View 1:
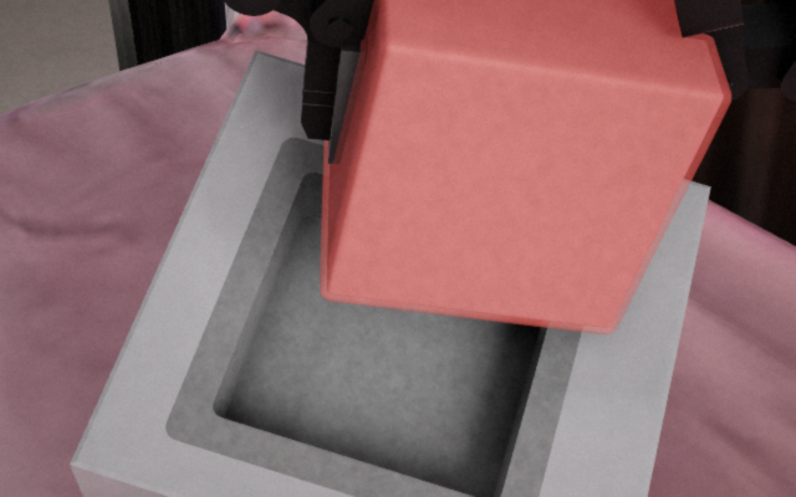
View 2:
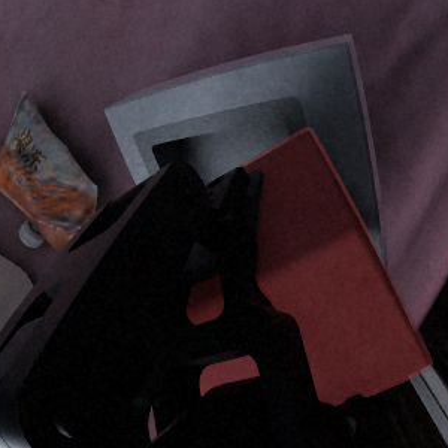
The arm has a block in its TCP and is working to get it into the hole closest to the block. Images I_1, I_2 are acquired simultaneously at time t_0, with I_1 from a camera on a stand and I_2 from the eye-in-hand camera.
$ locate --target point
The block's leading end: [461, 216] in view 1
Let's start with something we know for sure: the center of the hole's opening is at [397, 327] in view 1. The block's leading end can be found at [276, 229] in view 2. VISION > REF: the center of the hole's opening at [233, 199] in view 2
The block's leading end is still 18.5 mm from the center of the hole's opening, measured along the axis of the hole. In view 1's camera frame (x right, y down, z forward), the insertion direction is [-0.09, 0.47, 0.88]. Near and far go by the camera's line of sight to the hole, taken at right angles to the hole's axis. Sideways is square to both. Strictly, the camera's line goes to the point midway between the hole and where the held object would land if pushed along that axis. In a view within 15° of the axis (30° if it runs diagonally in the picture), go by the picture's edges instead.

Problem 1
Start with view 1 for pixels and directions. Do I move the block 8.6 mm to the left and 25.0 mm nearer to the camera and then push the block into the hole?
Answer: No. Tilt the block's tail end 2.4 degrees to the left and 18.5 degrees nearer to the camera, pivoting on its leading end. Twist it 15.3 degrees clockwise, as seen from its tail end. Then make that move, and slide it straight in.
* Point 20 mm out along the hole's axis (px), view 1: [405, 292]
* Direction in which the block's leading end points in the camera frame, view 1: [-0.20, 0.70, 0.68]
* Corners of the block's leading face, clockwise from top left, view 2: [163, 208], [309, 123], [376, 245], [251, 306]
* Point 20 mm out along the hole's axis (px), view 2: [219, 222]
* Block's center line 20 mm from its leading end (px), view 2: [280, 258]
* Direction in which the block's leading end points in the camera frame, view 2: [-0.06, -0.45, 0.89]
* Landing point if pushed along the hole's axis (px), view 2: [285, 207]
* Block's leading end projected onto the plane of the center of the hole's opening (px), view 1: [451, 251]
